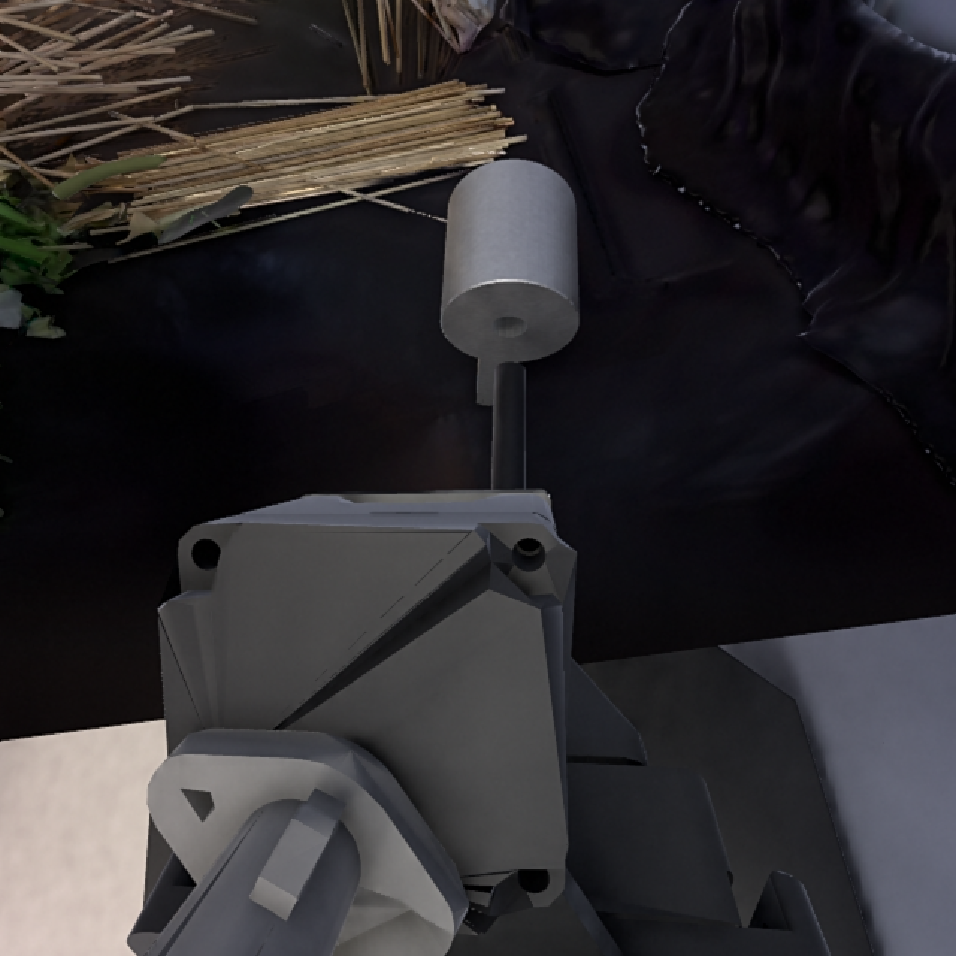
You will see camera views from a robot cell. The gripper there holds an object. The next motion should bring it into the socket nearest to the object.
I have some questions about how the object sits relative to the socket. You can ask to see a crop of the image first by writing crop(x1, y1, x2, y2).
crop(420, 270, 650, 500)
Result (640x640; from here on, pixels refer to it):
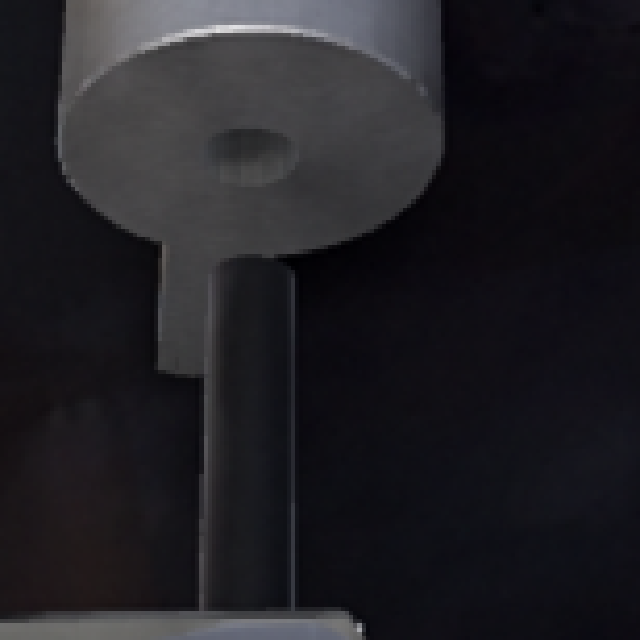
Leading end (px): (251, 279)
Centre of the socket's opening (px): (248, 157)
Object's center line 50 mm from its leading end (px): (245, 602)
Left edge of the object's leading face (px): (208, 279)
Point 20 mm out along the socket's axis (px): (246, 276)
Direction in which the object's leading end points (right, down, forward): [0.04, -0.92, 0.38]
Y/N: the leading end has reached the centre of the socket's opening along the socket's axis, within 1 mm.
No
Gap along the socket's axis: 20.4 mm
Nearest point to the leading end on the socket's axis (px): (246, 279)
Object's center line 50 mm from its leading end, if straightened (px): (245, 611)
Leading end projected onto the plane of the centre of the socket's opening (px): (253, 157)
